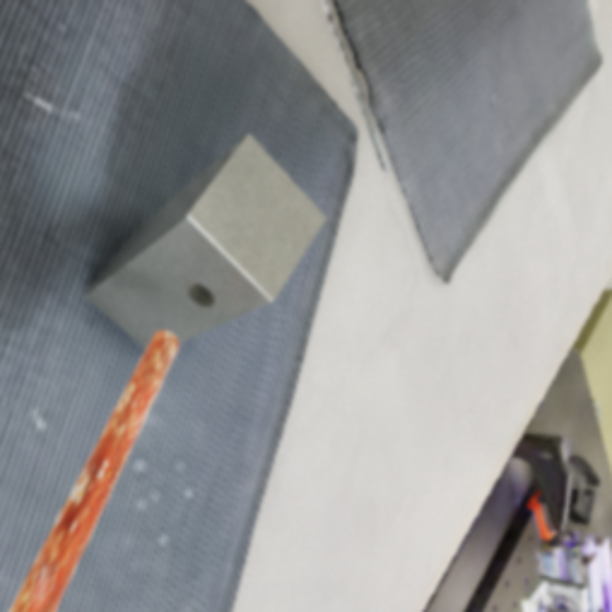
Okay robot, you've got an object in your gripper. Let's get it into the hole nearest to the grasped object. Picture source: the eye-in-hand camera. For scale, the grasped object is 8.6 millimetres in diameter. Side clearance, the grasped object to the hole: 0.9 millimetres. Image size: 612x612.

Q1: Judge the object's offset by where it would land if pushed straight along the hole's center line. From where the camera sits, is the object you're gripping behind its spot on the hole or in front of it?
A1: In front

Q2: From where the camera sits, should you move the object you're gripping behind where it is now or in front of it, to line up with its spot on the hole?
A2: Behind

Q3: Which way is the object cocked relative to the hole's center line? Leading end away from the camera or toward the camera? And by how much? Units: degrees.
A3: Away, 23 deg

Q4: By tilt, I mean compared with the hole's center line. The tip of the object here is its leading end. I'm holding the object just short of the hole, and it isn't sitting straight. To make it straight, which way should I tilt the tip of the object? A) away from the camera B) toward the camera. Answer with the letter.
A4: B
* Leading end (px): (166, 341)
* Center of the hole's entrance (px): (200, 295)
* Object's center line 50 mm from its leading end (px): (111, 452)
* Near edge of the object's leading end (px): (172, 332)
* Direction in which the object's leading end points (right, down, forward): [0.28, -0.65, 0.70]
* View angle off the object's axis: 39 deg
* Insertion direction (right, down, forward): [0.51, -0.77, 0.38]
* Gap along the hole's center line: 22.6 mm
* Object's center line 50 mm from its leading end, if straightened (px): (75, 471)
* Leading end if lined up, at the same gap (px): (164, 346)
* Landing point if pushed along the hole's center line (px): (202, 290)
